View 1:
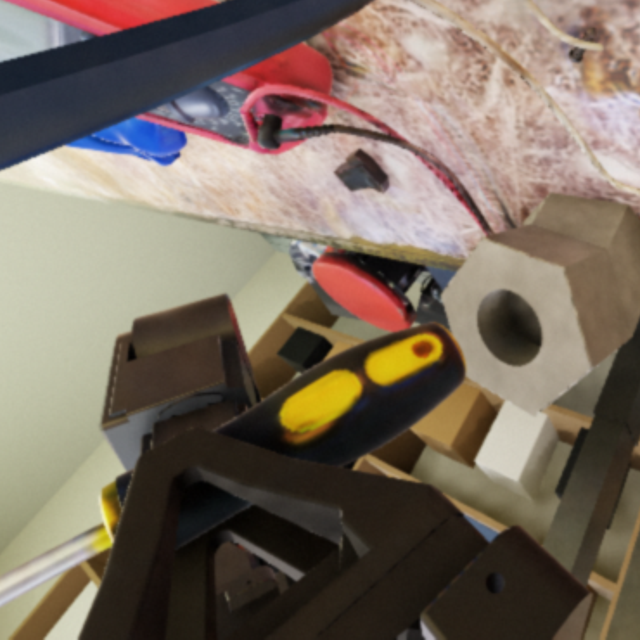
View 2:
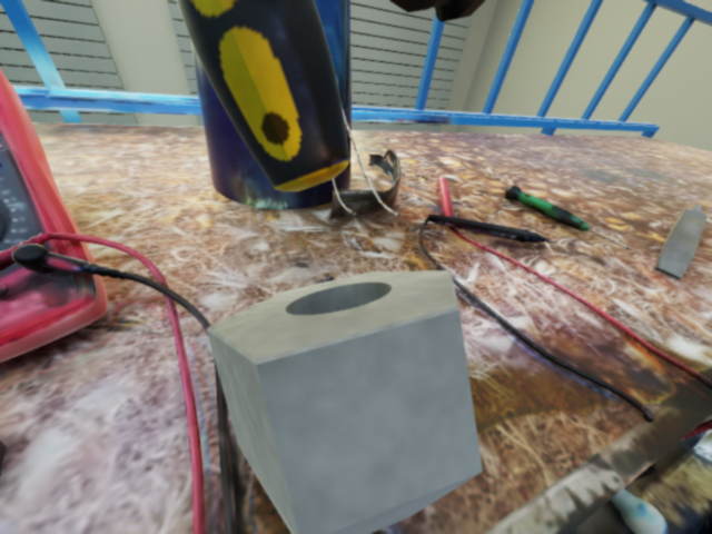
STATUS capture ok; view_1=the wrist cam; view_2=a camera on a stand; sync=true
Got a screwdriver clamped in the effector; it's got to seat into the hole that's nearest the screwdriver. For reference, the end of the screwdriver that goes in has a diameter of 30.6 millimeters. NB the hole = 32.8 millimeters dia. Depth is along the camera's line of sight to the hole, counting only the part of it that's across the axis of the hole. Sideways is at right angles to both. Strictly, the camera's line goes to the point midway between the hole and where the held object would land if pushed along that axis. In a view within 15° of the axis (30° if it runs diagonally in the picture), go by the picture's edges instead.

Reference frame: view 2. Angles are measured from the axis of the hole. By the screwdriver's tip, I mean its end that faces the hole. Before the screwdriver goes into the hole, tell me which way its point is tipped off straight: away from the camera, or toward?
Away
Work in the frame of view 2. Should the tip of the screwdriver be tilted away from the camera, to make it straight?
No
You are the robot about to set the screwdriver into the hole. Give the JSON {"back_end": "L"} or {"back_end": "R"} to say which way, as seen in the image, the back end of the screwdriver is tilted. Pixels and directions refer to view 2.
{"back_end": "L"}
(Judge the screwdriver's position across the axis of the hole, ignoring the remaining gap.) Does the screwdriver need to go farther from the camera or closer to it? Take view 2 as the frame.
Closer to the camera, by 3.6 mm.
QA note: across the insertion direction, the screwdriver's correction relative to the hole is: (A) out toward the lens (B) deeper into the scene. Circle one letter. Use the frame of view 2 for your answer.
A
